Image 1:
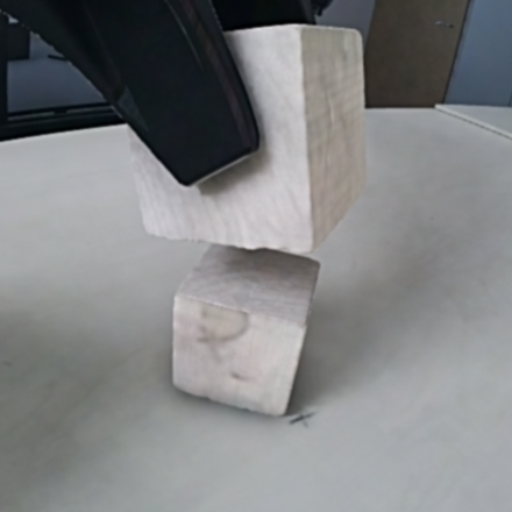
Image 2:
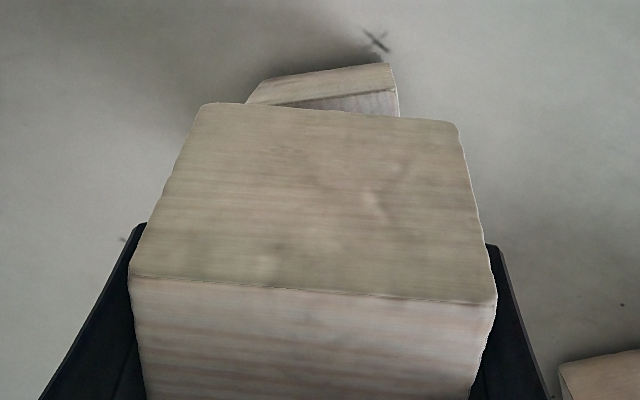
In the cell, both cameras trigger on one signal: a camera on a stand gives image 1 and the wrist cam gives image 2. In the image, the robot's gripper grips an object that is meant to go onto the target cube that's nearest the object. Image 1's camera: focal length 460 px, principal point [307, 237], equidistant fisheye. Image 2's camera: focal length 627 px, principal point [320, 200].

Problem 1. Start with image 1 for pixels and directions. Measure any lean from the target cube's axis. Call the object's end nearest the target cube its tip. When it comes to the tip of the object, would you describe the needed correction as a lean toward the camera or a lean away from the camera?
Away

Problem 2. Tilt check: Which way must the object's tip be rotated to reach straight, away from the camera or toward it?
The tip must be rotated 5° away from the camera.

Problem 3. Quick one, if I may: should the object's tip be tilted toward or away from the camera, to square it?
Away

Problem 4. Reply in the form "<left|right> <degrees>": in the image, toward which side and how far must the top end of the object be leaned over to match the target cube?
right 14

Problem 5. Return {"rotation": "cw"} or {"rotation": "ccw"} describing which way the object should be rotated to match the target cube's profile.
{"rotation": "ccw"}

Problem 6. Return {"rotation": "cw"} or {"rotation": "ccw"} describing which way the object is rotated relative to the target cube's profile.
{"rotation": "cw"}
